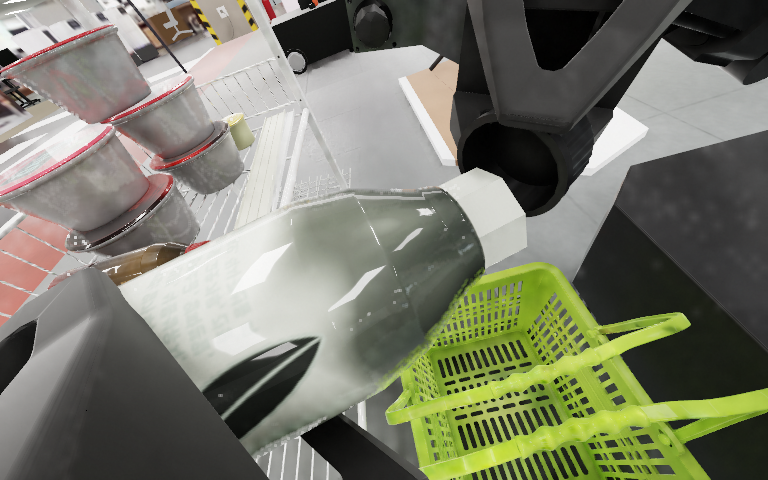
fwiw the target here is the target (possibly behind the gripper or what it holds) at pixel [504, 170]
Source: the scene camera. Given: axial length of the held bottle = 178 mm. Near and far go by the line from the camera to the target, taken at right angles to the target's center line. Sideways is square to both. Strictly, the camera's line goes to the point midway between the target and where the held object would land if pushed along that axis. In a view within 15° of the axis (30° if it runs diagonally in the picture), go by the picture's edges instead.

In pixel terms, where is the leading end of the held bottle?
(493, 211)
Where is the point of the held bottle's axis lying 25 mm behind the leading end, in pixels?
(416, 251)
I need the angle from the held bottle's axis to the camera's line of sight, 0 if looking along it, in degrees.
64
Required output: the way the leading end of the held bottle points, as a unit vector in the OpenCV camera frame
[0.89, -0.45, 0.06]
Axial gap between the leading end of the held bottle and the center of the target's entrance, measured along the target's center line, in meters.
0.0085 m
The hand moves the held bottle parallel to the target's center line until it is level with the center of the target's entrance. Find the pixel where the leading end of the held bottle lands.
(511, 194)
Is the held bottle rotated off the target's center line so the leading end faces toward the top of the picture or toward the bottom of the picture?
Down
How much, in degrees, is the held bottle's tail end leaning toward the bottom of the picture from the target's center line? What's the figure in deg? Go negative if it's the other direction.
-17
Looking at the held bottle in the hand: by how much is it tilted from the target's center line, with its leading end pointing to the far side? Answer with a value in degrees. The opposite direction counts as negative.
-11
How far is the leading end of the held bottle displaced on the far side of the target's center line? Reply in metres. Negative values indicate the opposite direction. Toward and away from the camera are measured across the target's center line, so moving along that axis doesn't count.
0.0051
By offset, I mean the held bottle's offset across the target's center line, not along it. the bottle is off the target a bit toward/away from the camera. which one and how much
away, 5.1 mm
